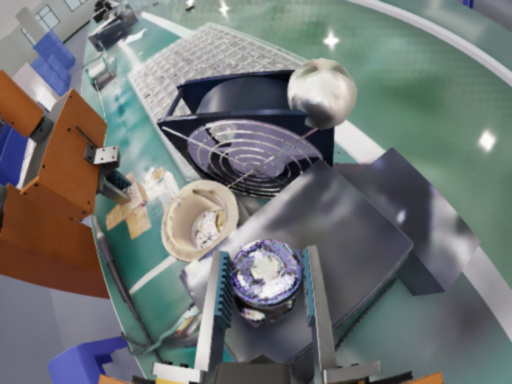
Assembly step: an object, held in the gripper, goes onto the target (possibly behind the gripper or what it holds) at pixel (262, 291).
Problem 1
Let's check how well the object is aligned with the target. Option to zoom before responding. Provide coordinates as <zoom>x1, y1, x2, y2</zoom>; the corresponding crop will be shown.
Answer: <zoom>170, 150, 340, 320</zoom>
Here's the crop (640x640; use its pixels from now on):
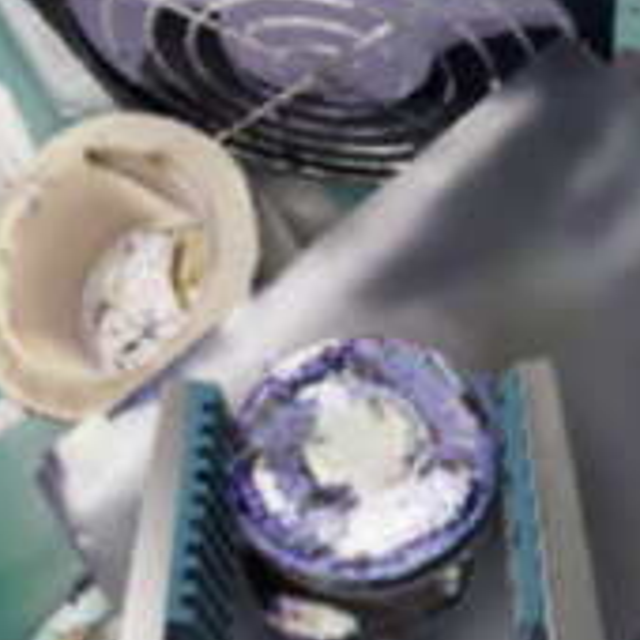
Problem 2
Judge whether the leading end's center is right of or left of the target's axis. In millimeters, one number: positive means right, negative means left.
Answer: +4.7
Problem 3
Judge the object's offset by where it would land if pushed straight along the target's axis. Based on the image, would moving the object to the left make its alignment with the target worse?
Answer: No
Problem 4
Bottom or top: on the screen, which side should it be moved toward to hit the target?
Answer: bottom
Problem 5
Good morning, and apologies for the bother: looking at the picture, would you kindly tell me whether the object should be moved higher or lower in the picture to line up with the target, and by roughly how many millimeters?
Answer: Lower, by 10.4 mm
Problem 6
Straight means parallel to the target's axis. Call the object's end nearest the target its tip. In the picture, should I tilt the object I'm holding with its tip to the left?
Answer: No
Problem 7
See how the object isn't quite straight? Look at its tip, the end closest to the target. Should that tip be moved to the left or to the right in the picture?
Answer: Right
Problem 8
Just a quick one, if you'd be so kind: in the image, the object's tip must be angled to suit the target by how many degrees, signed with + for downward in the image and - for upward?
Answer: -14.5°
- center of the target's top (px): (348, 533)
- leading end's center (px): (365, 471)
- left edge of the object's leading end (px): (234, 468)
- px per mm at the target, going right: 5.6
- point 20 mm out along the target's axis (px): (320, 528)
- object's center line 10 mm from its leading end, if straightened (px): (353, 464)
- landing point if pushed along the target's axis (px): (374, 475)
